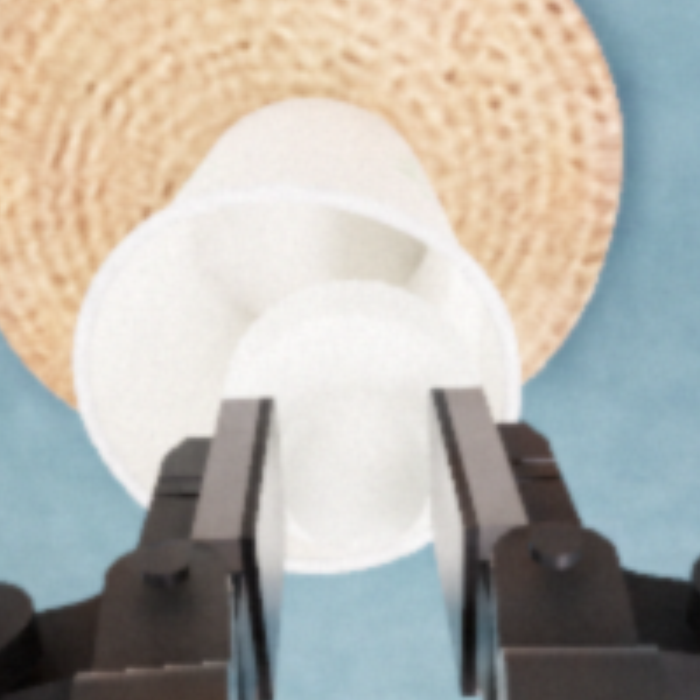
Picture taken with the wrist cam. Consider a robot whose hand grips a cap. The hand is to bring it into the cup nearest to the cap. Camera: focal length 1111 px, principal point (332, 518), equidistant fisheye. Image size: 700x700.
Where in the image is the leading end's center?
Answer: (352, 399)
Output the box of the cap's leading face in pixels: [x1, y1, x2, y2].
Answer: [225, 278, 479, 510]
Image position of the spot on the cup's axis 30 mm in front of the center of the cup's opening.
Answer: (287, 511)
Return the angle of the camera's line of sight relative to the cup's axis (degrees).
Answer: 31 deg
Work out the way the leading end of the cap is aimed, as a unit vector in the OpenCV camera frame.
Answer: [-0.01, -0.51, 0.86]
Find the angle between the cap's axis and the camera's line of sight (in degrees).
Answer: 24 deg
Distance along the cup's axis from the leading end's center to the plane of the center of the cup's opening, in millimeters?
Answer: 8.5 mm
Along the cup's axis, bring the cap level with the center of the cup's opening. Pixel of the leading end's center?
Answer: (351, 372)
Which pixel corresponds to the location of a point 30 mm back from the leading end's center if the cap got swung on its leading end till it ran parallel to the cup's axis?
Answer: (355, 519)
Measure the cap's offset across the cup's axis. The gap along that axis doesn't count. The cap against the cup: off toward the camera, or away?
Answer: toward the camera
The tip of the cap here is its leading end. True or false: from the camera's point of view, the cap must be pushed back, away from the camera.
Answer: True
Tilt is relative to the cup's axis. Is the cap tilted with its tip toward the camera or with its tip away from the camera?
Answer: It's tilted 7° with its tip away from the camera.
